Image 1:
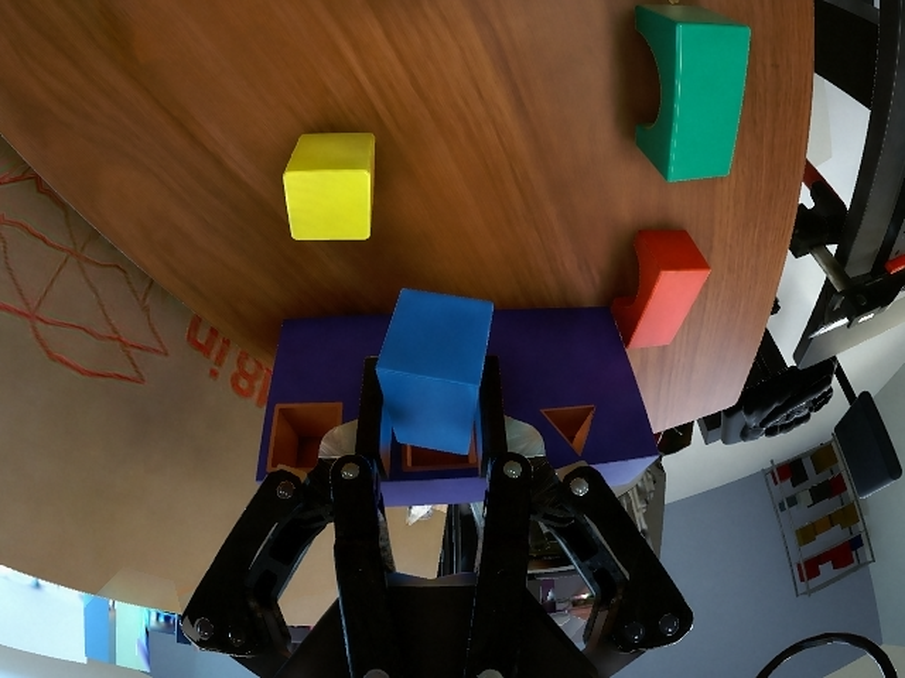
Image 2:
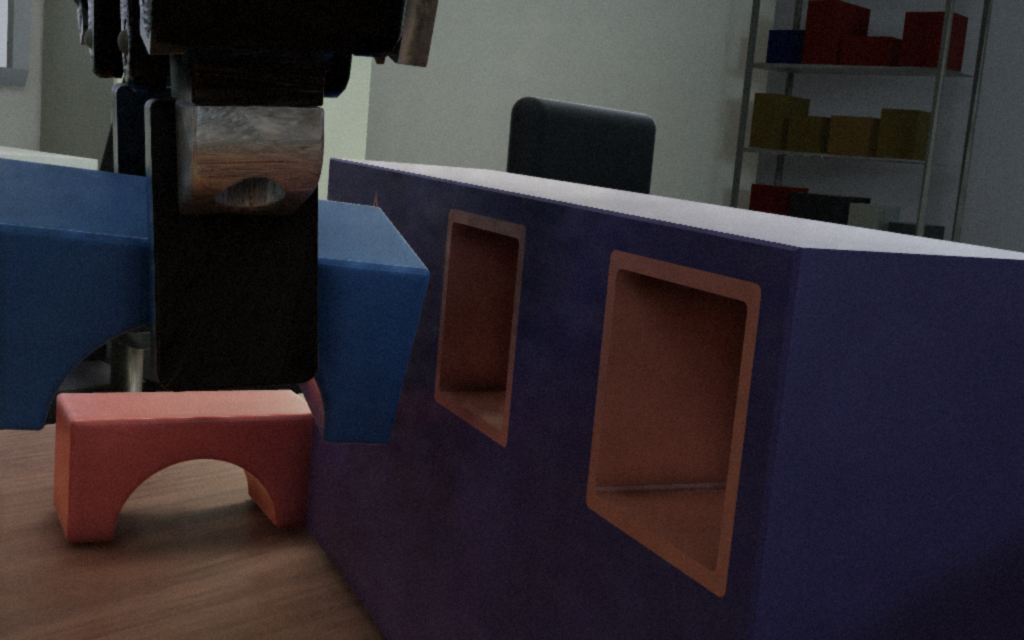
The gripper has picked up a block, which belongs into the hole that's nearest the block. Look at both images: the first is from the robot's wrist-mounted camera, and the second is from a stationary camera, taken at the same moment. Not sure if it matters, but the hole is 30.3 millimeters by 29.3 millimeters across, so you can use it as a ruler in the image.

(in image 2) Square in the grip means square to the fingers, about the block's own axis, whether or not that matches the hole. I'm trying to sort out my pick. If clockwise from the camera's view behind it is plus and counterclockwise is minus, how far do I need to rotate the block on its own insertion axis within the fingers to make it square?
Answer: -12°
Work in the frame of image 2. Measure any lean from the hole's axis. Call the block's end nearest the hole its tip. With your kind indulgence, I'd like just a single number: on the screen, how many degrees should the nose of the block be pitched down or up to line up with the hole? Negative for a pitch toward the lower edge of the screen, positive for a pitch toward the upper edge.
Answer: +4°
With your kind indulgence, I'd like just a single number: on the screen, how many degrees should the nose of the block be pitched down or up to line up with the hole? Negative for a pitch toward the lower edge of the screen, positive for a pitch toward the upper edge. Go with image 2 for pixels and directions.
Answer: +4°
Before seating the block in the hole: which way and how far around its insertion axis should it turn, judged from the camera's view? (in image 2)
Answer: counterclockwise 15°
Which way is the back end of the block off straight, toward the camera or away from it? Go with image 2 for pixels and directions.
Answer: Toward the camera, by 2°.
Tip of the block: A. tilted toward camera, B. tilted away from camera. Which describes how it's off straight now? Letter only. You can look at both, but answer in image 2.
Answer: B
